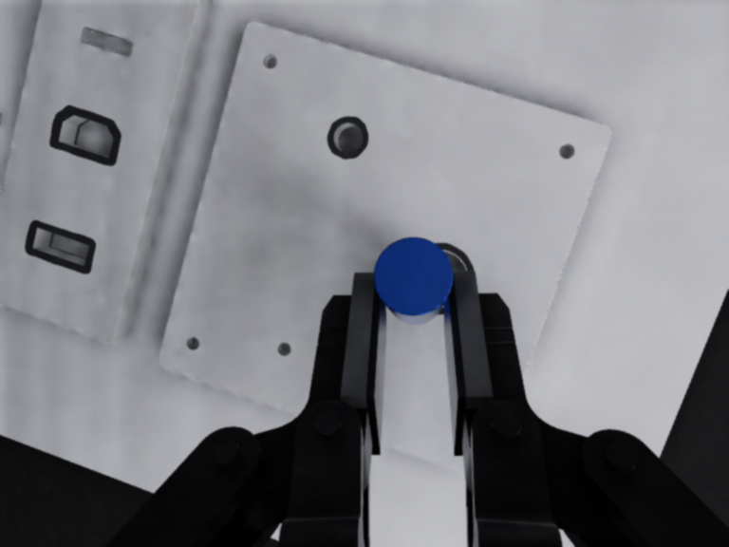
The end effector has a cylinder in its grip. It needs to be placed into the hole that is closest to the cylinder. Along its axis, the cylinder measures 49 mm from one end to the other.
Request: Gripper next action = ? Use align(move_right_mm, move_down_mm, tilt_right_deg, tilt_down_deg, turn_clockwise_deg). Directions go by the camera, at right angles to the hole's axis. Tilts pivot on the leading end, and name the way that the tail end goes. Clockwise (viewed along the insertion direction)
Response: align(6.3, -4.2, -2, 13, 0)
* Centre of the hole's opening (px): (438, 278)
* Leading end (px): (415, 296)
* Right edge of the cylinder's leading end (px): (443, 297)
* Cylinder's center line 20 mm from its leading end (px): (414, 289)
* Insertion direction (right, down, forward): [0.14, -0.10, 0.99]
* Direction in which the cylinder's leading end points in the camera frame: [0.09, 0.12, 0.99]
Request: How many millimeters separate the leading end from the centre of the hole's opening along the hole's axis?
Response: Can't tell exactly from nearly end-on: probably 0 to 16 mm. A look from the side would help.
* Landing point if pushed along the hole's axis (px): (416, 292)
